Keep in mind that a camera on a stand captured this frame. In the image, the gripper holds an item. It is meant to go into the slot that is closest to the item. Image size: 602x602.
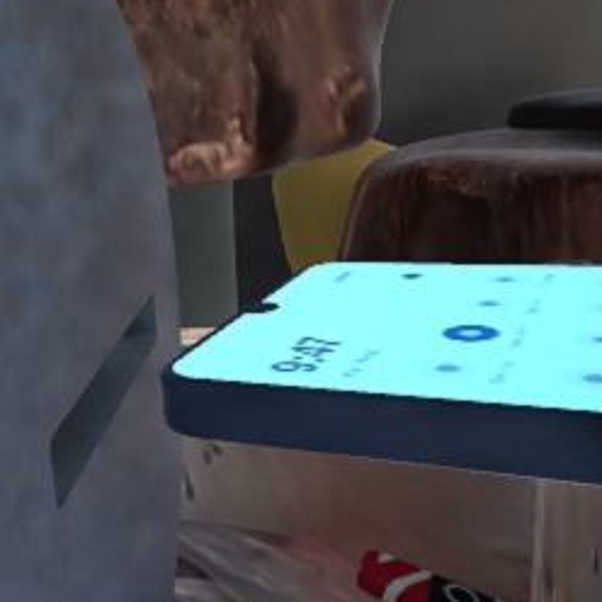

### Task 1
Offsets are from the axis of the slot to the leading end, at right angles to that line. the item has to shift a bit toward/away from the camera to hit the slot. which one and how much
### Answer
toward, 14.3 mm
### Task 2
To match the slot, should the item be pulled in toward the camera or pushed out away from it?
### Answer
Pulled in
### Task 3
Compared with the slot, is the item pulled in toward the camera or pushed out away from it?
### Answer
Pushed out
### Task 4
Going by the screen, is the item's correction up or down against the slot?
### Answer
The correction is down on the screen.
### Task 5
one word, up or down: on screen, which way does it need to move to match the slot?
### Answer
down
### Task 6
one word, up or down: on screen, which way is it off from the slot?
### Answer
up
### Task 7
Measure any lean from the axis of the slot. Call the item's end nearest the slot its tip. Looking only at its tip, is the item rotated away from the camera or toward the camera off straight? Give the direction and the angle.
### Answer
Away from the camera, 18°
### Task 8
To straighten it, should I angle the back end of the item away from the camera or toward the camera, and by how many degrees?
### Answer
Away from the camera, 18 degrees
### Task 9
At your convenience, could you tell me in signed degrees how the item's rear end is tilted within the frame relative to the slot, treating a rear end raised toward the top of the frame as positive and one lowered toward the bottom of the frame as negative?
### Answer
-5°
